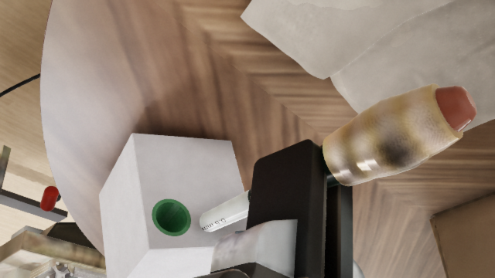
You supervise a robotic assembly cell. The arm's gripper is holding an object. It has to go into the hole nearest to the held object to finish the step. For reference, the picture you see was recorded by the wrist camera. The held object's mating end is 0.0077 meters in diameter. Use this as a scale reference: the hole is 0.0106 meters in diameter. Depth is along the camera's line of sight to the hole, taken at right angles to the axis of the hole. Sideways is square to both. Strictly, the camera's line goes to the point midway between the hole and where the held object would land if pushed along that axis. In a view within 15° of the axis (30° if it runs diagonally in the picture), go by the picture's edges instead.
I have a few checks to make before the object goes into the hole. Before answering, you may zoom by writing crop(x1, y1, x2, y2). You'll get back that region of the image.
crop(130, 128, 280, 278)
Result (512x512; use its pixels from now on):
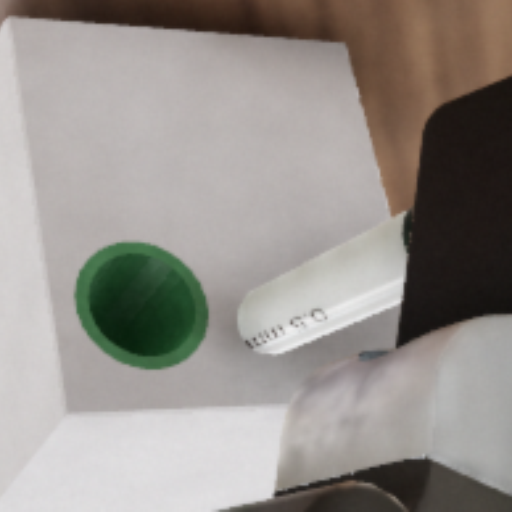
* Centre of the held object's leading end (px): [254, 327]
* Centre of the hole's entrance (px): [142, 304]
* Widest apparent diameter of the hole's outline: 113 px
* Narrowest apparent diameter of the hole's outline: 95 px
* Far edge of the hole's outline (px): [174, 268]
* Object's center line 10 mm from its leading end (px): [326, 293]
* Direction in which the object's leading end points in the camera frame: [-0.71, 0.41, 0.57]
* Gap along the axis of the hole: 1.7 mm
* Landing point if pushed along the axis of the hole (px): [247, 335]
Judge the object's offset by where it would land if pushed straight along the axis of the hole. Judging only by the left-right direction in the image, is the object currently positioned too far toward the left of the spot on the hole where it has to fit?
No
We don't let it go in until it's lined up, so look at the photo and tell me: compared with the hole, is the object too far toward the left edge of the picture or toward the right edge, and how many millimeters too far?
Toward the right edge, 9.5 mm
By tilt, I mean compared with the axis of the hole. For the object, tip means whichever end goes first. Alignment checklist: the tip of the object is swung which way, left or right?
left
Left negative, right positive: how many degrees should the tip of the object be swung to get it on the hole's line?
17°
